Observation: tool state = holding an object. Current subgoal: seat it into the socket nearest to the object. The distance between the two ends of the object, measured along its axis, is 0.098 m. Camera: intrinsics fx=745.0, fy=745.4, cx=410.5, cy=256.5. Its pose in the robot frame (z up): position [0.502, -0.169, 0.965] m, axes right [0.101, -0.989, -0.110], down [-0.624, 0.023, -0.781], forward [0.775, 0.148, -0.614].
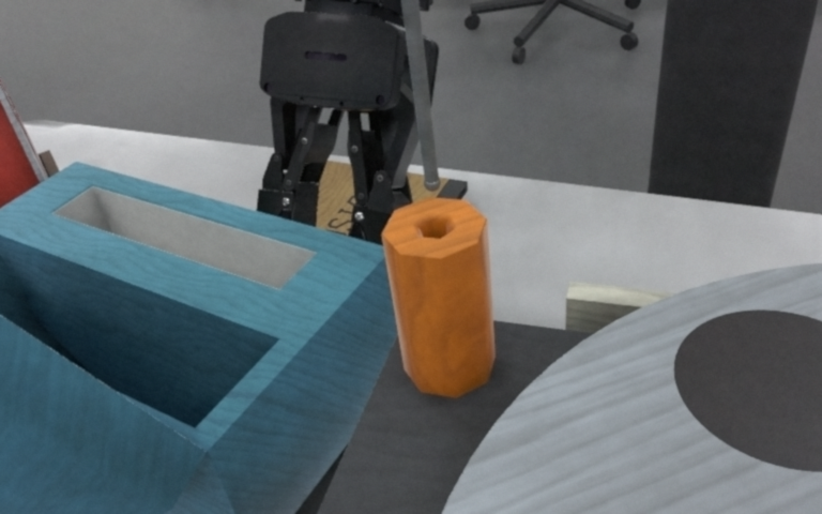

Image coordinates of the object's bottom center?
(433, 190)
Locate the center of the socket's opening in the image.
(434, 225)
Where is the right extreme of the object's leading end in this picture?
(441, 189)
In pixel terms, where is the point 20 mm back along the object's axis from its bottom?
(422, 103)
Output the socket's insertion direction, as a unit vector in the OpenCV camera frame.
[0.11, 0.78, 0.61]
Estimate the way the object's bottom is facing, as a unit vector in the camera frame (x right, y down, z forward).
[0.12, 0.78, 0.62]
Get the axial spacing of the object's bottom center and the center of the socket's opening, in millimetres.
11.9 mm
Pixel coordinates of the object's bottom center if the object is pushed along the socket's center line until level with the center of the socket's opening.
(438, 235)
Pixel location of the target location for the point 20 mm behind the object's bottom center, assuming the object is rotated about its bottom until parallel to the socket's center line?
(423, 102)
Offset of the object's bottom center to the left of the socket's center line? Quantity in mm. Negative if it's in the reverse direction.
-0.6
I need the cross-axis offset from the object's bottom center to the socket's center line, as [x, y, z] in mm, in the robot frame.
[3.8, 1.2, 0.0]
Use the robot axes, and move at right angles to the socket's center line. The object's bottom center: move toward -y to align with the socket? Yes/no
No
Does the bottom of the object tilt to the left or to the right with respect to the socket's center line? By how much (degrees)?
Right, 1°
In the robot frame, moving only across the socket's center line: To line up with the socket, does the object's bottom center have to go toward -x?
No
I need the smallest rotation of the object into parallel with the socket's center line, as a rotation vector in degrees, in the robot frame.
[0, 1, 0]
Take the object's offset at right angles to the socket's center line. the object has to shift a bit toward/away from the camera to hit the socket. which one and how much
away, 4.0 mm
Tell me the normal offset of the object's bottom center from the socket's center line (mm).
4.0 mm
